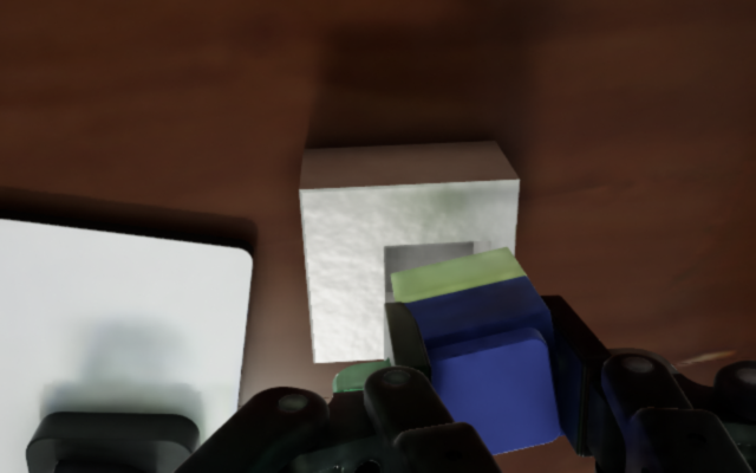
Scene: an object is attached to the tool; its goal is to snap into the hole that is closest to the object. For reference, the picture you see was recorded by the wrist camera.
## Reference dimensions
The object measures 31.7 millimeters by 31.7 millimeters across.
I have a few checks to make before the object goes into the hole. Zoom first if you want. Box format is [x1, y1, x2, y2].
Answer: [270, 83, 660, 473]
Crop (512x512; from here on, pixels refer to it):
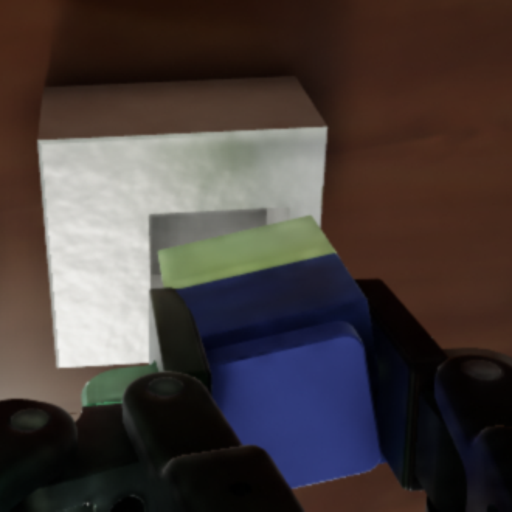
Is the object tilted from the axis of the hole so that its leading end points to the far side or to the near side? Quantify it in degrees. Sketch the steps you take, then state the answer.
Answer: Leading end at x=248, y=301
30 mm back along its center line: x=276, y=376
If it were straight, that would be at x=276, y=395
The difference has a component of 17.2 px to the near side
At about 4.47 px/mm, that's 17.2 / 4.47 = 3.8 mm
Its rear end leans asin(3.8 / 30) = 7° that way, so its leading end points to the far side
Answer: 7° to the far side
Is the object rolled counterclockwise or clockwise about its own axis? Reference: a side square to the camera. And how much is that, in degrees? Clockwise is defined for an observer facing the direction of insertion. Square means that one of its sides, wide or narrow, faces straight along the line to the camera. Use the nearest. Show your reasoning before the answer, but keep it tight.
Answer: Across its leading end, its midline runs from x=173, y=318 to x=324, y=284
Square to the camera, that would run from x=176, y=327 to x=322, y=275
So it's rolled about 8° clockwise
Answer: 8° clockwise
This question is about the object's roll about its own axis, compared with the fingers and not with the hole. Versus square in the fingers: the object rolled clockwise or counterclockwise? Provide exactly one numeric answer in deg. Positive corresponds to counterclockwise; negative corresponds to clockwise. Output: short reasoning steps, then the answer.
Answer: Across its leading end, its midline runs from x=173, y=318 to x=324, y=284
Square in the fingers, that would run from x=172, y=304 to x=325, y=298
So it's rolled about 12° counterclockwise
Answer: 12
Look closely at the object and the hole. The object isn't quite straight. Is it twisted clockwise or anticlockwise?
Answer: anticlockwise
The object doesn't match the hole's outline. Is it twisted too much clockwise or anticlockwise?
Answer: anticlockwise
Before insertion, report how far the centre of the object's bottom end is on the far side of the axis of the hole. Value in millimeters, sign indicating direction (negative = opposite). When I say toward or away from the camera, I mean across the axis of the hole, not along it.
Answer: -8.3
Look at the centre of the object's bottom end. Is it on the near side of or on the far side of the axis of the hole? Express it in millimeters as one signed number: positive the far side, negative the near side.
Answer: -8.3
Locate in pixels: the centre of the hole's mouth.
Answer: x=218, y=271
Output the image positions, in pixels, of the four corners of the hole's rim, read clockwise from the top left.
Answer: x=148, y=214, x=290, y=206, x=283, y=324, x=151, y=331
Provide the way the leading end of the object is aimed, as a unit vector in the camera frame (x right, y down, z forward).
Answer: [-0.05, -0.33, 0.94]
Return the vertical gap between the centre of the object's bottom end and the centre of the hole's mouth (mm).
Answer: 27.2
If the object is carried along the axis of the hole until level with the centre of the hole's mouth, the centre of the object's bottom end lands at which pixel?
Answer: x=229, y=237
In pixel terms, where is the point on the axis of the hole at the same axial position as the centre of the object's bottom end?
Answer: x=236, y=338
